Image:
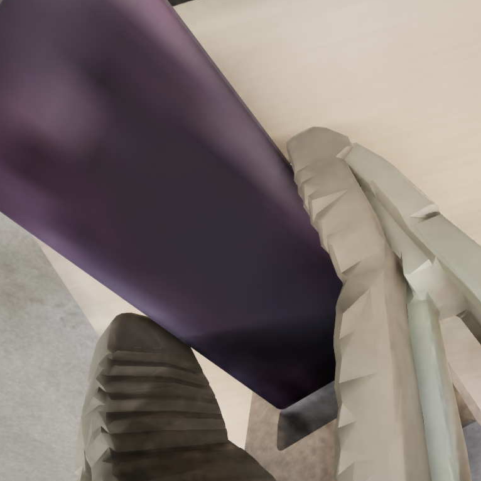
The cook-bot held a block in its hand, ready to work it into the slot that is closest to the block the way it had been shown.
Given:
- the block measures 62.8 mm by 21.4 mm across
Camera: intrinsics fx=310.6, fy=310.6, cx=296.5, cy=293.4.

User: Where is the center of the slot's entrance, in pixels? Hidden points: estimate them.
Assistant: (331, 397)
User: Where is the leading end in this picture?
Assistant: (338, 359)
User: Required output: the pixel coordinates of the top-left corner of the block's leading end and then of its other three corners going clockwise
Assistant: (280, 376), (394, 305), (414, 337), (282, 413)
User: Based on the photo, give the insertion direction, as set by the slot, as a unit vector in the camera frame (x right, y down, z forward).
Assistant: [0.66, 0.66, 0.37]
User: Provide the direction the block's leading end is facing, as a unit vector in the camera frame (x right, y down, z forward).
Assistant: [0.61, 0.63, 0.48]
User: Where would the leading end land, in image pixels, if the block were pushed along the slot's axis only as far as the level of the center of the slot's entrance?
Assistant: (356, 376)
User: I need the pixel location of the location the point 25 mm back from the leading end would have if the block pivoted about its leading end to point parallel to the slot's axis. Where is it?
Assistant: (298, 321)
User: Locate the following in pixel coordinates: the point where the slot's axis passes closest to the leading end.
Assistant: (312, 381)
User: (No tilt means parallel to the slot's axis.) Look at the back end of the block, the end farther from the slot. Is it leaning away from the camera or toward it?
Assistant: Toward it
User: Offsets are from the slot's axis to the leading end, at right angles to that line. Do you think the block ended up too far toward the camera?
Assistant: Yes
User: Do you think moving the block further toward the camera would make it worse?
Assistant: Yes
